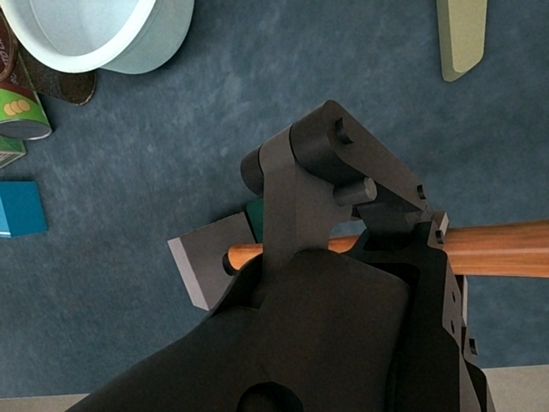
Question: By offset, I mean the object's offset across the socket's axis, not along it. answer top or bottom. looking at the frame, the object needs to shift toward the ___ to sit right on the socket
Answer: bottom
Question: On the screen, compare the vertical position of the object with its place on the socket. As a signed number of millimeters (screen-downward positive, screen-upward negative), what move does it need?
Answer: +7.7 mm
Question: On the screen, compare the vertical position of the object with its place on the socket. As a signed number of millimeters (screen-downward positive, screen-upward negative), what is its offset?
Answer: -7.7 mm
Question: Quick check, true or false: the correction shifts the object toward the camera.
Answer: False
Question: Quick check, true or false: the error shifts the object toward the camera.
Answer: True
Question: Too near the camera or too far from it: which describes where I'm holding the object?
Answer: Too near the camera.
